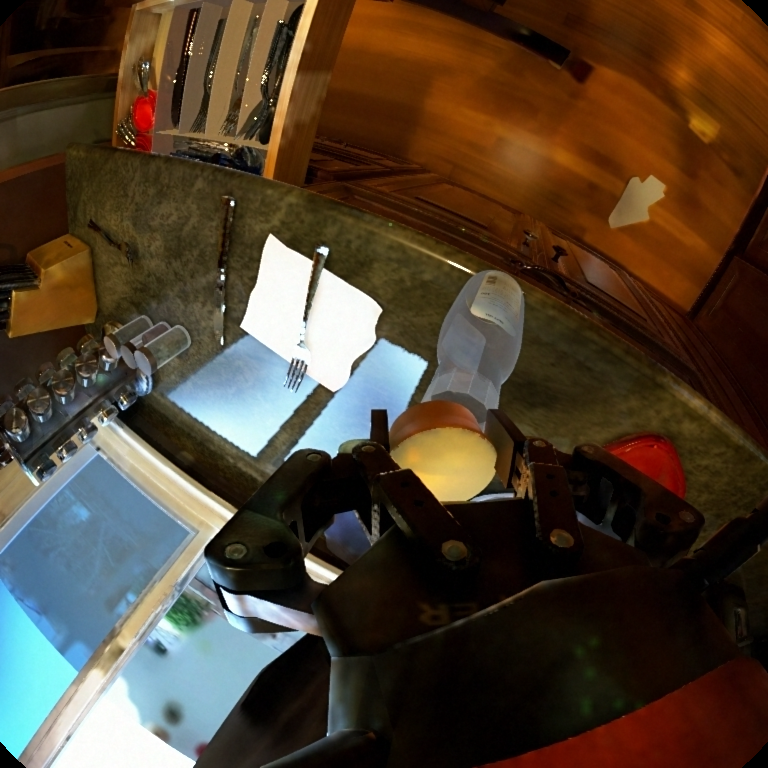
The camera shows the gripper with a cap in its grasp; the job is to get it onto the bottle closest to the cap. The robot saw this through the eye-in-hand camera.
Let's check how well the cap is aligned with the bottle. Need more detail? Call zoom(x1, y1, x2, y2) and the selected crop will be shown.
zoom(310, 340, 520, 550)
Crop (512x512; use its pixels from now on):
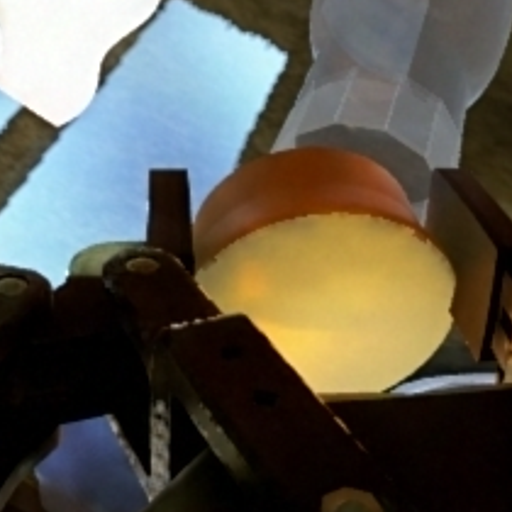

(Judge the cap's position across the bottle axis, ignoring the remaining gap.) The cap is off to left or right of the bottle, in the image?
Left

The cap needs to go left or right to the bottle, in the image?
Right

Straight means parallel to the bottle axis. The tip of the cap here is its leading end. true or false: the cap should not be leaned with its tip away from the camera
true

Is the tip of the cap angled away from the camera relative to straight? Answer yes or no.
yes

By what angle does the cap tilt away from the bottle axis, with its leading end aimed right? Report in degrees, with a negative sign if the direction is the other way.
-22

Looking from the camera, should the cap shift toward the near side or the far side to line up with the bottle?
Near side

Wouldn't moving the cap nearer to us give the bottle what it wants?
Yes
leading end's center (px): (302, 238)
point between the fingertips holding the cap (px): (306, 209)
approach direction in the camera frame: [0.36, -0.54, 0.76]
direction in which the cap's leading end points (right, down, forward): [-0.02, -0.53, 0.85]
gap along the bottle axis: 14.2 mm
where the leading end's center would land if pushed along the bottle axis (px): (320, 195)
